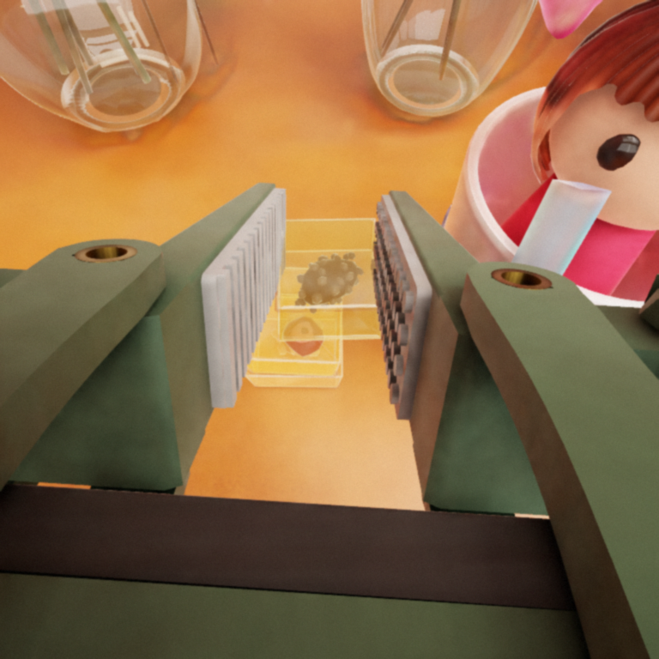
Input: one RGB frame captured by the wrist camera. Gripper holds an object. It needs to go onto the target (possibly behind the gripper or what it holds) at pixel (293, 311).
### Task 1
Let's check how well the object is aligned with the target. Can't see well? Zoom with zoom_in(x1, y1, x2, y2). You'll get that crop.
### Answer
zoom_in(230, 220, 490, 480)
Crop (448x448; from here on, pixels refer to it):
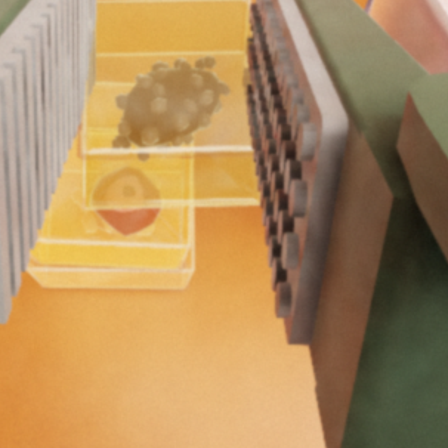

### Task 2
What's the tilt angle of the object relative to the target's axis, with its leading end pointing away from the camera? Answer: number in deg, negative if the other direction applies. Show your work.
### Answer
Leading end at (169, 126)
10 mm back along its center line: (170, 91)
If it were straight, that would be at (170, 95)
The difference has a component of 4.1 px away from the camera
At about 5.42 px/mm, that's 4.1 / 5.42 = 0.8 mm
Its upper end leans asin(0.8 / 10) = 5° that way, so its leading end points toward the camera
=> -5

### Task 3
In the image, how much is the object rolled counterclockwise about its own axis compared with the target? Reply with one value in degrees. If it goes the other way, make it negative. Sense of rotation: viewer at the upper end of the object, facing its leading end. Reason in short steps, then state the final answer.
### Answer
Across its leading end, its midline runs from (83, 128) to (255, 124)
Matched to the target, that would run from (83, 123) to (255, 130)
So it's rolled about 4° counterclockwise
=> +4

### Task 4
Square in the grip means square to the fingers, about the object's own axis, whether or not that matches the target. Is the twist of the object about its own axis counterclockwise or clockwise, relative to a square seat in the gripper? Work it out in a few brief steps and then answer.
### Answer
Across its leading end, its midline runs from (83, 128) to (255, 124)
Square in the fingers, that would run from (83, 121) to (255, 131)
So it's rolled about 6° counterclockwise
=> Counterclockwise

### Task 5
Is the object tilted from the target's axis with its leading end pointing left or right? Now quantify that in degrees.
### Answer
0°

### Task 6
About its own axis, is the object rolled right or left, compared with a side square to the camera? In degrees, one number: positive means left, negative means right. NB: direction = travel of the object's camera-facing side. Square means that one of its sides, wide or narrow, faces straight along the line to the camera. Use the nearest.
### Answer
-4

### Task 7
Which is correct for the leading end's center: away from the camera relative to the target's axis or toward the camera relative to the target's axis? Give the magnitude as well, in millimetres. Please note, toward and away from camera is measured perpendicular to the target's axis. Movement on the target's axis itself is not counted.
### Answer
Away, 3.3 mm

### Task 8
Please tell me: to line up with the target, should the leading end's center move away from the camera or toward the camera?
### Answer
Toward
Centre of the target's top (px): (109, 158)
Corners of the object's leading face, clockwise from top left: (84, 54), (247, 51), (264, 206), (81, 211)
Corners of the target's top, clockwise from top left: (33, 77), (196, 83), (192, 249), (12, 241)
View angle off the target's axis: 27°
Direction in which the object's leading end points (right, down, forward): [-0.02, 0.48, 0.88]

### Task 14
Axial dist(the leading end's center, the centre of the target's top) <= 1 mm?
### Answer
No
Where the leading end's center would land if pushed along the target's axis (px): (169, 139)
